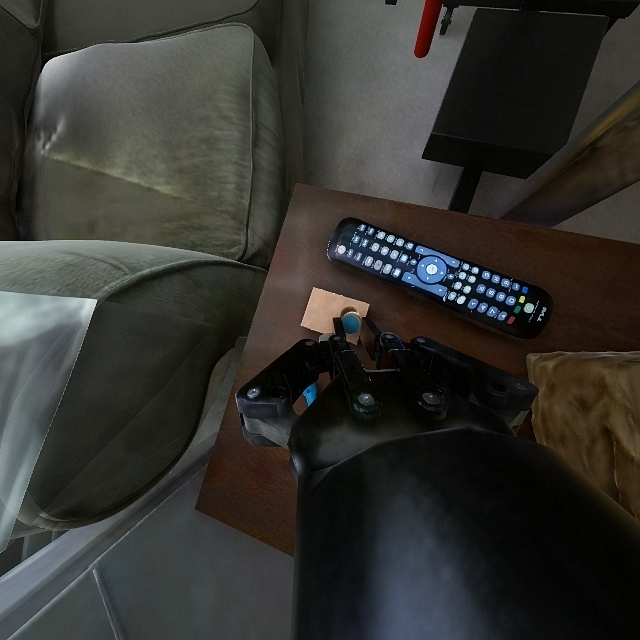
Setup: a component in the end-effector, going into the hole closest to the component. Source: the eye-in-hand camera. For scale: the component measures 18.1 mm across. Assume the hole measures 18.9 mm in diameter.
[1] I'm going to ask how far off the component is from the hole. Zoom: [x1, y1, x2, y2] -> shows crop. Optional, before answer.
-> [300, 270, 400, 370]
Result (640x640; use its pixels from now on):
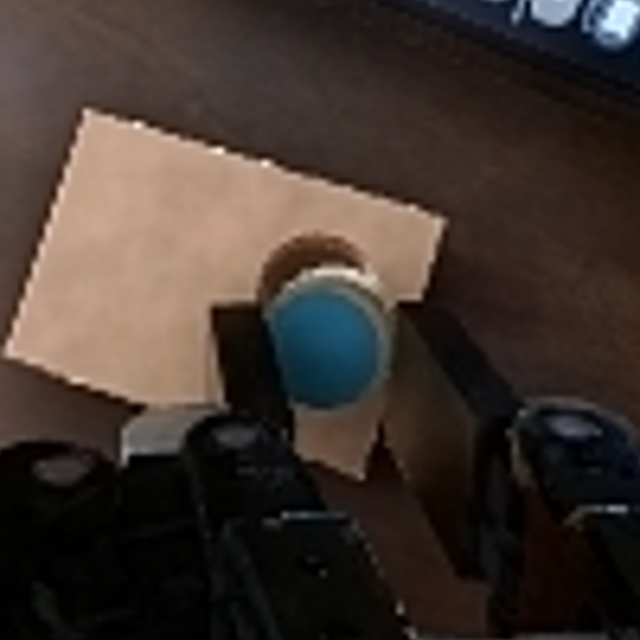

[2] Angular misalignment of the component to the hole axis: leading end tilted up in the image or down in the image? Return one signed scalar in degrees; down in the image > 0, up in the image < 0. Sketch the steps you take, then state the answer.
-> Leading end at [332, 327]
10 mm back along its center line: [329, 335]
If it were straight, that would be at [335, 320]
The difference has a component of 14.8 px down in the image
At about 7.13 px/mm, that's 14.8 / 7.13 = 2.1 mm
Its top leans asin(2.1 / 10) = 12° that way, so its leading end points up in the image
Final answer: -12

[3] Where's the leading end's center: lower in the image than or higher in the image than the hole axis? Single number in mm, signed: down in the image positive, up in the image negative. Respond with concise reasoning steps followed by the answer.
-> Leading end at [332, 327], hole at [316, 294]
Gap along the axis ≈ 6.9 mm
Pushed straight in, it lands at [330, 331]
Its miss has a component of 36.9 px down in the image
Scale that way ≈ 6.49 px/mm
Offset = 36.9 / 6.49 = 5.7 mm
Final answer: 5.7

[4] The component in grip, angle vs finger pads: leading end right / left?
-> right

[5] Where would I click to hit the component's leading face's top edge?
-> [330, 265]

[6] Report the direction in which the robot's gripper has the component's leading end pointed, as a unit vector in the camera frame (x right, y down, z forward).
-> [0.21, -0.12, 0.97]

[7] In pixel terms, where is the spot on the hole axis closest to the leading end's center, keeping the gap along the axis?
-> [317, 289]
